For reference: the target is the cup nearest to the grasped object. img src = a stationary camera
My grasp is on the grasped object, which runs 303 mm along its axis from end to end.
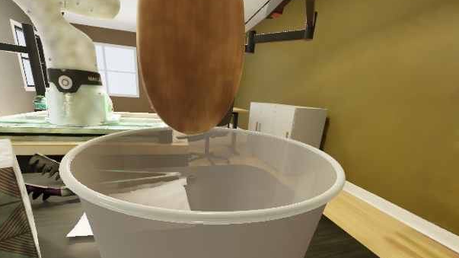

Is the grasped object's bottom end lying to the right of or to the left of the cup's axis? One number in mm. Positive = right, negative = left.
-8.4

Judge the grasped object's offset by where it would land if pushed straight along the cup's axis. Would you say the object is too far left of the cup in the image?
Yes

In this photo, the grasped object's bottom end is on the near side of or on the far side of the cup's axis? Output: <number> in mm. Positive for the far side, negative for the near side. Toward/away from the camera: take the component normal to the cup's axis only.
+13.8

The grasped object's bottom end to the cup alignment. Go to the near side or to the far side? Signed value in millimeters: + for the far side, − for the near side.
-13.8

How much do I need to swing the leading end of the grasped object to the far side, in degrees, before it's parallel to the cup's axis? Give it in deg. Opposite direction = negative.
+3.4

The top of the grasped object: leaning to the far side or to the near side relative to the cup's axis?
far side
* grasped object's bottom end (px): (192, 134)
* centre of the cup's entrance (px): (211, 145)
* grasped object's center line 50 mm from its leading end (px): (192, 16)
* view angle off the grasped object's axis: 81.8°
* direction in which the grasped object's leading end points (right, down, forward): [-0.03, 0.97, 0.24]
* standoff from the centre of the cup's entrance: 1.7 mm
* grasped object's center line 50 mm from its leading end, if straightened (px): (195, 13)
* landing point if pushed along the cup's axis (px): (192, 137)
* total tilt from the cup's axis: 3.7°
